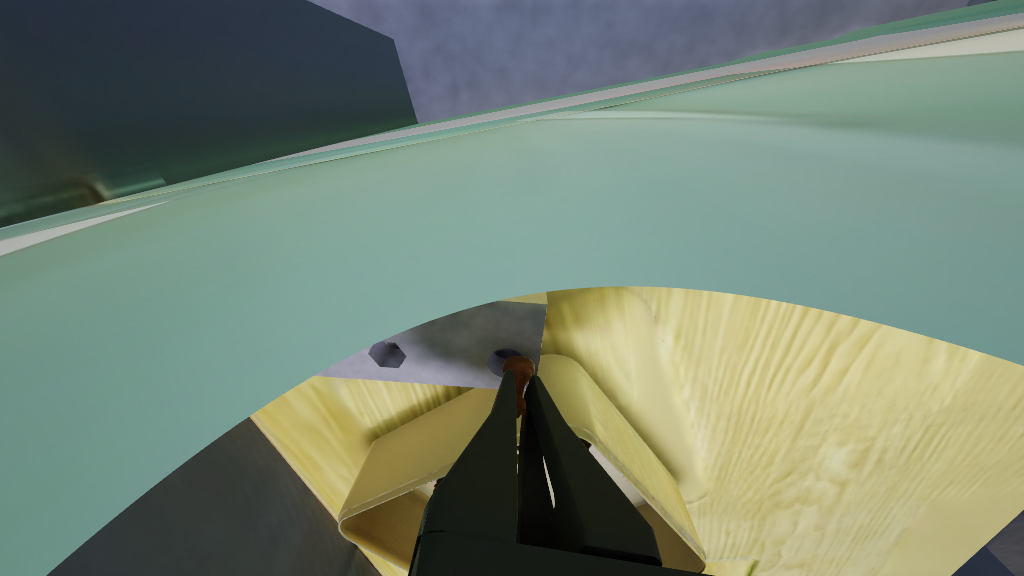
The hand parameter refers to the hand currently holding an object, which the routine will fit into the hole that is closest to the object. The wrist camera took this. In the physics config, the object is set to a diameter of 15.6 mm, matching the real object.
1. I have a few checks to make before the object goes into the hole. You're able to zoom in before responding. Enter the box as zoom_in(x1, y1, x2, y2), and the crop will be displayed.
zoom_in(460, 300, 580, 420)
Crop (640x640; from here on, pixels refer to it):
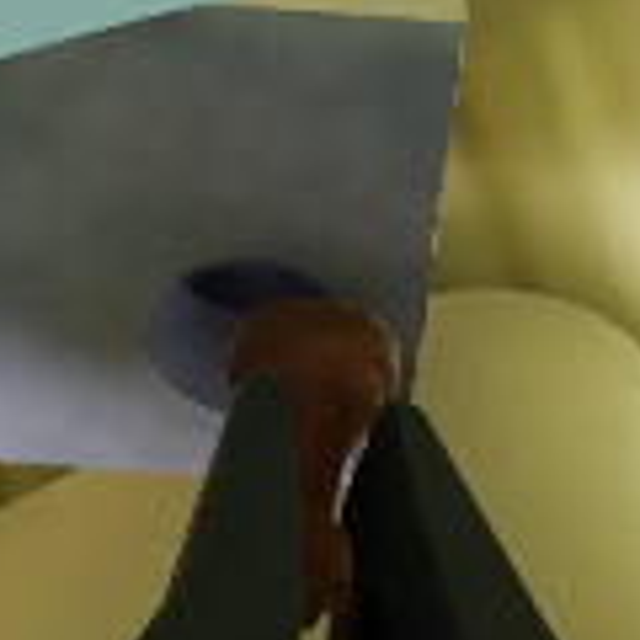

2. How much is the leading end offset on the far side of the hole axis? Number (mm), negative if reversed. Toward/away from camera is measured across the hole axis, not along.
-4.0

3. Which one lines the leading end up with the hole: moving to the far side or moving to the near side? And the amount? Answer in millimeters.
4.0 mm to the far side

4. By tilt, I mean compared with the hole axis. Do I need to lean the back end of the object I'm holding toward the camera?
Yes.

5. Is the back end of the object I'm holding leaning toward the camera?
No.
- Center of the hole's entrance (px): (249, 340)
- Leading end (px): (314, 348)
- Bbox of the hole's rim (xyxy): [145, 260, 352, 415]
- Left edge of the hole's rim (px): (145, 335)
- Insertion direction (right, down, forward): [0.03, -0.50, 0.87]
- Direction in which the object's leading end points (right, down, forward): [0.09, -0.67, 0.74]
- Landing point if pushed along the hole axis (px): (314, 310)
